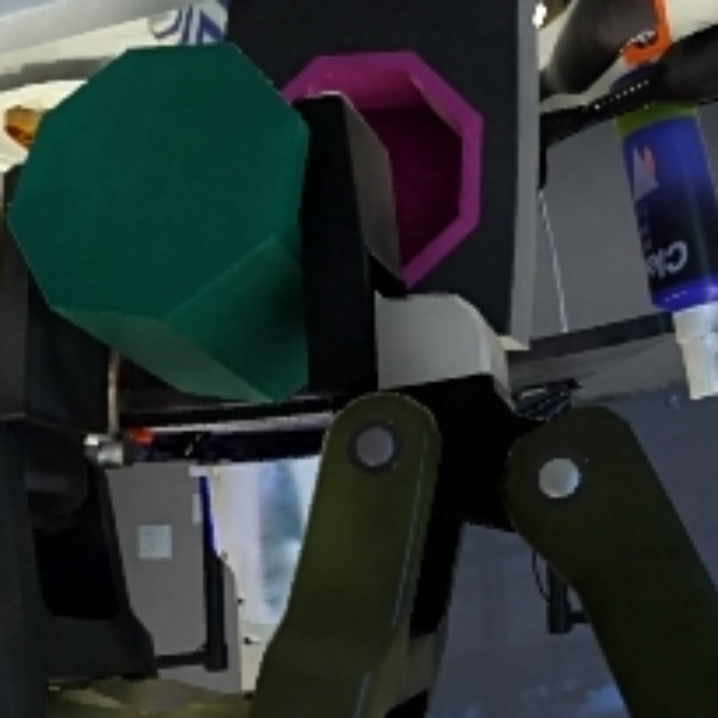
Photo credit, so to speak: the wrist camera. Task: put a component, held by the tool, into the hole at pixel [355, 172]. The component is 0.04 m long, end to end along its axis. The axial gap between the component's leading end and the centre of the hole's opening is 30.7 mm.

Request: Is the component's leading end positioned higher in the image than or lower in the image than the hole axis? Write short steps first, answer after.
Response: Leading end at (256, 284), hole at (355, 172)
Gap along the axis ≈ 30.7 mm
Pushed straight in, it lands at (317, 307)
Its miss has a component of 128.1 px toward the bottom of the picture
Scale that way ≈ 5.19 px/mm
Offset = 128.1 / 5.19 = 24.7 mm
Answer: Lower
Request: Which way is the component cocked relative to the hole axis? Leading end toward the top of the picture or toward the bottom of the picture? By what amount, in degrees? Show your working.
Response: Leading end at (256, 284)
30 mm back along its center line: (176, 204)
If it were straight, that would be at (168, 250)
The difference has a component of 46.4 px toward the top of the picture
At about 7.5 px/mm, that's 46.4 / 7.5 = 6.2 mm
Its back end leans asin(6.2 / 30) = 12° that way, so its leading end points toward the bottom of the picture
Answer: 12 degrees down
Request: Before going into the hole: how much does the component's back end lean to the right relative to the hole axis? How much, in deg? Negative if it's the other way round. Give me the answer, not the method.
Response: 2
